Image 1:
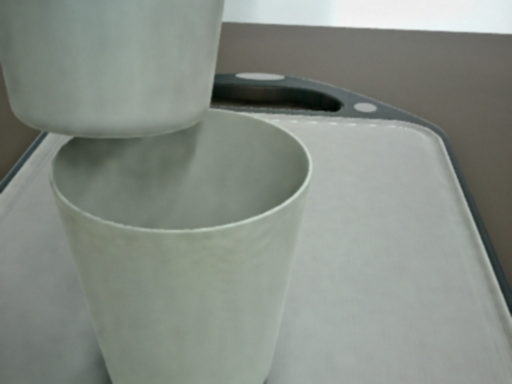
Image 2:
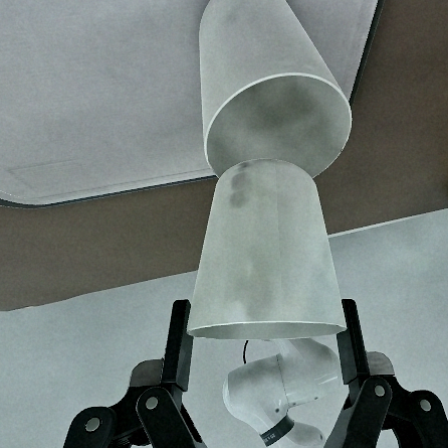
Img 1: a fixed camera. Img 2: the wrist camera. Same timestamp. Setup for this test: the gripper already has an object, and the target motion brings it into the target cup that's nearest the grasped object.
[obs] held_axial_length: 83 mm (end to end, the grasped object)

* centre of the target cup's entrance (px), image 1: (183, 160)
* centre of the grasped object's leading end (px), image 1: (113, 119)
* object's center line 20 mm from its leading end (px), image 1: (111, 52)
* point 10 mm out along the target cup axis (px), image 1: (181, 129)
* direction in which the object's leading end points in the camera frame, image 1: [-0.04, 0.95, 0.31]
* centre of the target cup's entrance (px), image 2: (279, 146)
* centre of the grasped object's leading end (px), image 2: (266, 189)
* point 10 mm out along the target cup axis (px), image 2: (284, 162)
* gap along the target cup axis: 8 mm
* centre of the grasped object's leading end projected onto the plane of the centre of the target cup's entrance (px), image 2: (263, 177)
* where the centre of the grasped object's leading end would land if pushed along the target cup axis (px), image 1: (116, 143)
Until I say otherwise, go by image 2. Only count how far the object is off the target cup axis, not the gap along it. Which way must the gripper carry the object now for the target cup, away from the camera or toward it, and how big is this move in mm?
Toward the camera, 20 mm.
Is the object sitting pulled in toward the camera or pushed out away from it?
Pushed out away from the camera, 20 mm.
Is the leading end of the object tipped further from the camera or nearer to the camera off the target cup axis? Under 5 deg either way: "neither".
neither
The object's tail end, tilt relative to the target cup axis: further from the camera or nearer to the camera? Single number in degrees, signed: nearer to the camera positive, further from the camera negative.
+3.0
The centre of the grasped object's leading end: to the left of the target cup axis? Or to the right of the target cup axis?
left
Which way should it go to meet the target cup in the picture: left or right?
Right
